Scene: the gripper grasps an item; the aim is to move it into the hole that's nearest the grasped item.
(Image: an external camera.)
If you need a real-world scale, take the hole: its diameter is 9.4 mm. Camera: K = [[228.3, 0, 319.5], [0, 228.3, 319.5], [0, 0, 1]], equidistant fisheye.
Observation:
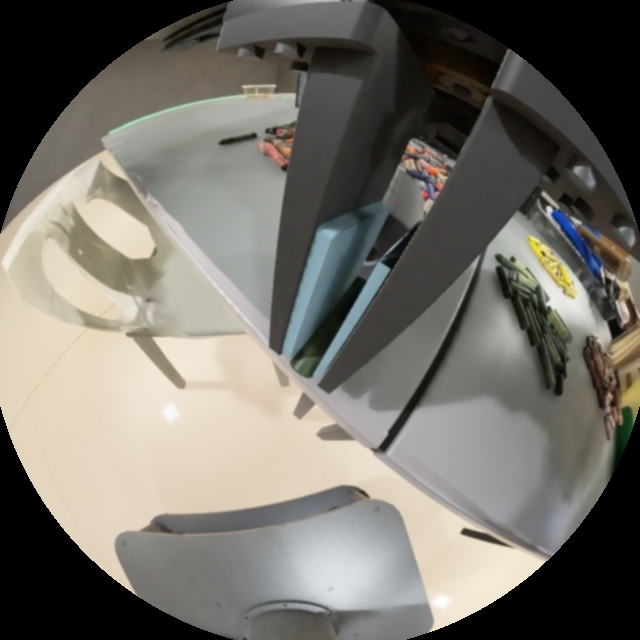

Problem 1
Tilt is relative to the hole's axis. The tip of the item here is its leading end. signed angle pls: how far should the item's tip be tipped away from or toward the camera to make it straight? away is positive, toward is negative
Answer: +20°
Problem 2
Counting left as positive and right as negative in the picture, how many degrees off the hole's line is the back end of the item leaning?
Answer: 15°
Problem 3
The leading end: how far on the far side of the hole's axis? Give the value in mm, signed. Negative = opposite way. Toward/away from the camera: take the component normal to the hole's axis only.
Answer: 2.9
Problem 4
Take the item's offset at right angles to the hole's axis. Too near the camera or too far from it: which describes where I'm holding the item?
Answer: Too far from it.
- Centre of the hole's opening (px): (364, 254)
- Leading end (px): (367, 282)
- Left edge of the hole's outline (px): (351, 249)
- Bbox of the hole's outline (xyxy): [351, 242, 378, 265]
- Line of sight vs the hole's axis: 39°
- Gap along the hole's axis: 8.9 mm
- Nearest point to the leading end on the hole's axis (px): (357, 271)
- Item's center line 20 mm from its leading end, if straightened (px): (347, 334)
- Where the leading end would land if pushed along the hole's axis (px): (373, 265)
